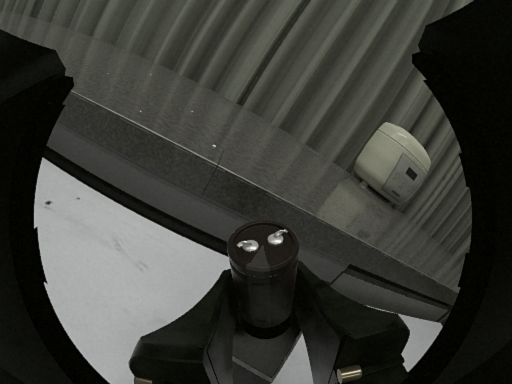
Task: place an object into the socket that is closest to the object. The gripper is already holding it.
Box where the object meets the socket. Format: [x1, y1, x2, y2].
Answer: [160, 170, 350, 360]
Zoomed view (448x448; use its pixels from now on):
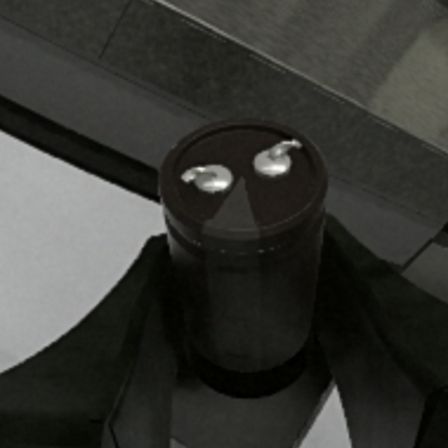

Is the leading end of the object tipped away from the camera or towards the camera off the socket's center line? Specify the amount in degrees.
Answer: 7° towards

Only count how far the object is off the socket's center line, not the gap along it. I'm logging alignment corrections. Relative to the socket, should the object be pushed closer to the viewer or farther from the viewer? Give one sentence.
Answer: It should be pushed closer to the viewer.

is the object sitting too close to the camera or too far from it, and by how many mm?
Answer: too far from the camera, 4.0 mm

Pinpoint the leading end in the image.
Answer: [248, 319]

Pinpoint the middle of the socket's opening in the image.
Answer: [248, 339]

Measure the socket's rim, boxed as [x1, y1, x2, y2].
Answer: [184, 284, 313, 399]

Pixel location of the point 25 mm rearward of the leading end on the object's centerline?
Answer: [246, 256]

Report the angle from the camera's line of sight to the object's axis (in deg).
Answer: 30

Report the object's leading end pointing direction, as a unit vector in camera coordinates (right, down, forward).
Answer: [0.05, 0.84, 0.53]

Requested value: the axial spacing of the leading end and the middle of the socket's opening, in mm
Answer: 2.5

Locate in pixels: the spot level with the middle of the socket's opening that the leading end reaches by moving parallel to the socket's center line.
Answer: [249, 323]
